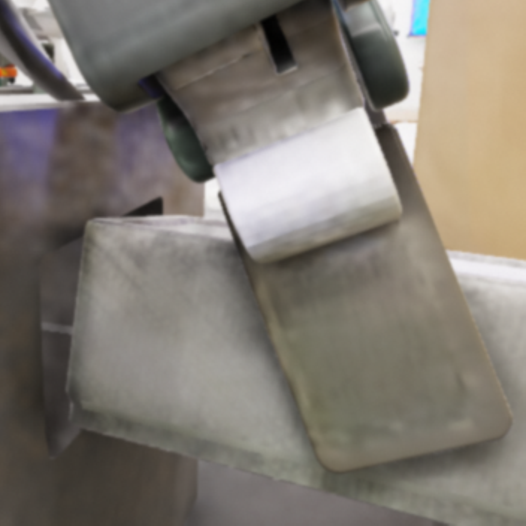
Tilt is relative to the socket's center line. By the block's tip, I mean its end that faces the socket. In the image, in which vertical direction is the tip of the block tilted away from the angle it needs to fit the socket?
Up
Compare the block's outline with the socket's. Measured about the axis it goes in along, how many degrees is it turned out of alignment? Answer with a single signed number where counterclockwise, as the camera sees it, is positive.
-10.9 degrees
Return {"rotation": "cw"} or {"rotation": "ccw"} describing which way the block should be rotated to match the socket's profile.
{"rotation": "ccw"}
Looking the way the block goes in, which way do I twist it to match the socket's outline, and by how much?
Counterclockwise, 10.9°
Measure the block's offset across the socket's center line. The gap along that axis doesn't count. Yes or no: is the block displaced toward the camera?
No
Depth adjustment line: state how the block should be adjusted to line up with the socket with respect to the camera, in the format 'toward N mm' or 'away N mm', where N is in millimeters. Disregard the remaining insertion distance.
toward 2 mm
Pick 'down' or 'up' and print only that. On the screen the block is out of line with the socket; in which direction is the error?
up
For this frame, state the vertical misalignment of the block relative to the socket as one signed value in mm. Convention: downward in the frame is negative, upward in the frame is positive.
+2 mm
